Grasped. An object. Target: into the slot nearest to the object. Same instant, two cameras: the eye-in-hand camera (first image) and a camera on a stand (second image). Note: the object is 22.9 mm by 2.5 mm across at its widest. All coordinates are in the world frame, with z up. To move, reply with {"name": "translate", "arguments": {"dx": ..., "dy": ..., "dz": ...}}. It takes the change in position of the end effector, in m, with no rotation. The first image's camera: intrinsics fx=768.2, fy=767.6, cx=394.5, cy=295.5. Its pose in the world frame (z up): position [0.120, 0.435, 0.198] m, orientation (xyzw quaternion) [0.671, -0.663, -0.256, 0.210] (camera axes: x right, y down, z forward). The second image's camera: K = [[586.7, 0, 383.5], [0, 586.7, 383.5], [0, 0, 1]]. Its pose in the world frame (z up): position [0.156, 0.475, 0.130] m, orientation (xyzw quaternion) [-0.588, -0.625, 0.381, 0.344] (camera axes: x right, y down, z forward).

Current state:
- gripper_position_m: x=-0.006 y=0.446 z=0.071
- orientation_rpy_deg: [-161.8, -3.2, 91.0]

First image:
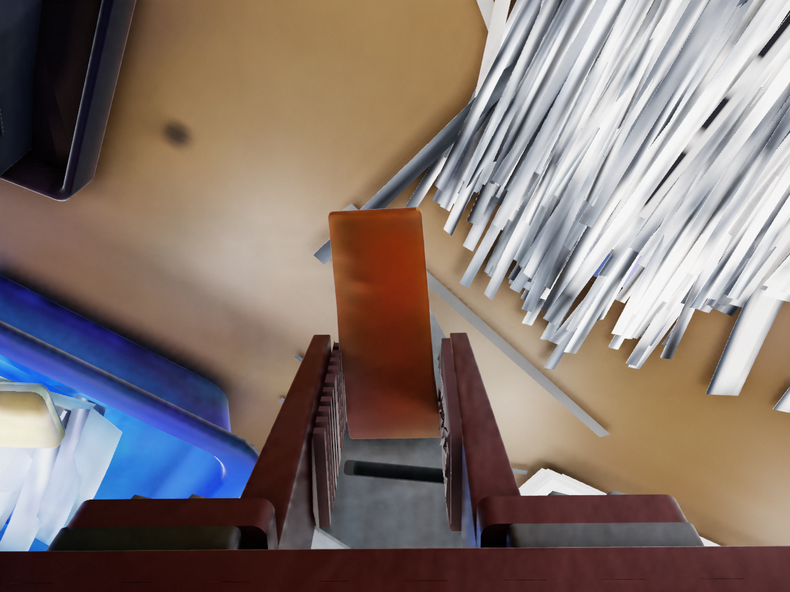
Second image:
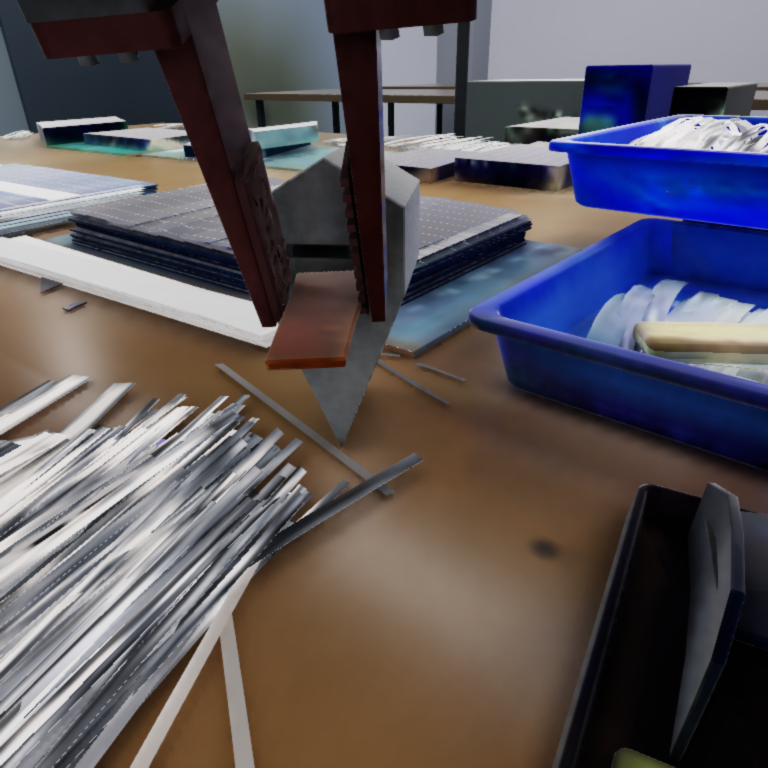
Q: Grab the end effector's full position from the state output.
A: x=-0.006 y=0.446 z=0.071
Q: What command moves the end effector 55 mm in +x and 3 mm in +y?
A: {"name": "translate", "arguments": {"dx": 0.055, "dy": 0.003, "dz": 0.000}}
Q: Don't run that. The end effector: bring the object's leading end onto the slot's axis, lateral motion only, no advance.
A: {"name": "translate", "arguments": {"dx": 0.000, "dy": -0.002, "dz": 0.006}}
